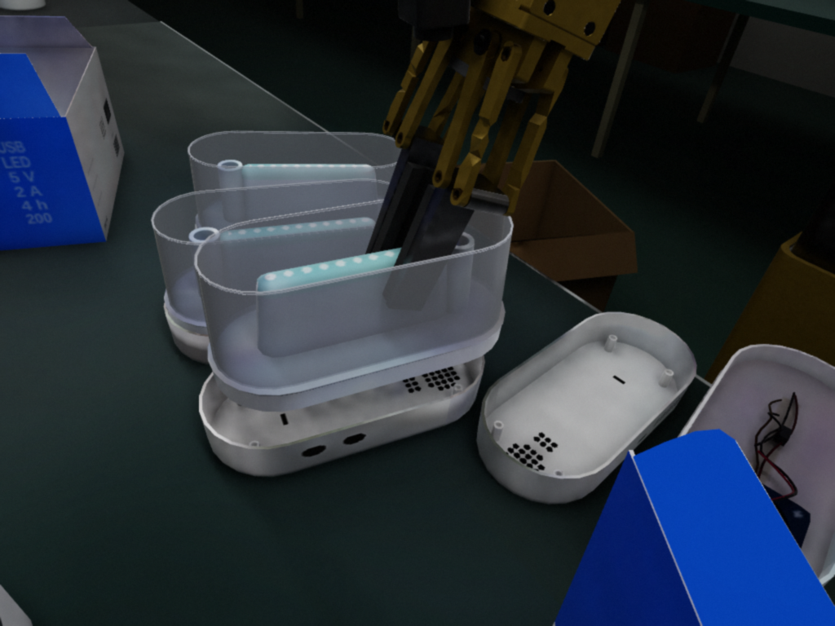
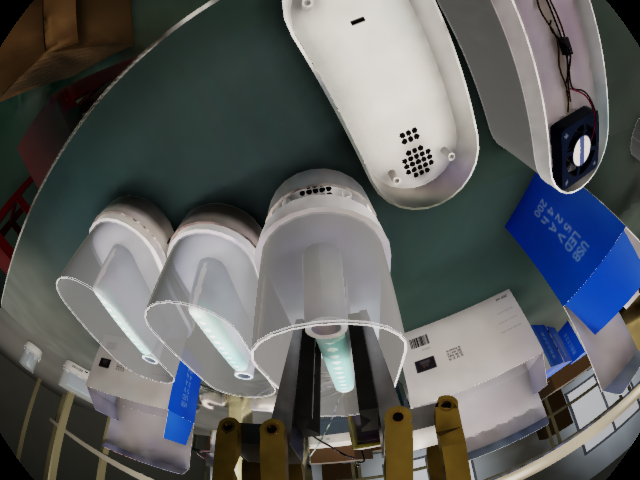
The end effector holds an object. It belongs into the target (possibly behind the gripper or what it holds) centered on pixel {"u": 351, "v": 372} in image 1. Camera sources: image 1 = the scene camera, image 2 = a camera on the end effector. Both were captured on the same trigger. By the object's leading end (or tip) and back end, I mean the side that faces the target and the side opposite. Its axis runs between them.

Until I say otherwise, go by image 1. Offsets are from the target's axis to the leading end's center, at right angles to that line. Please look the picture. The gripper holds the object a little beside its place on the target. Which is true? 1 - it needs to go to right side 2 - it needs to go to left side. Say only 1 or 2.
2
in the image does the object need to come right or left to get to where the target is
left
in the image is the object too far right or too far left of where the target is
too far right
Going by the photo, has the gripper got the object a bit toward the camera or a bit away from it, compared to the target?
A bit away from the camera, 3.2 mm.
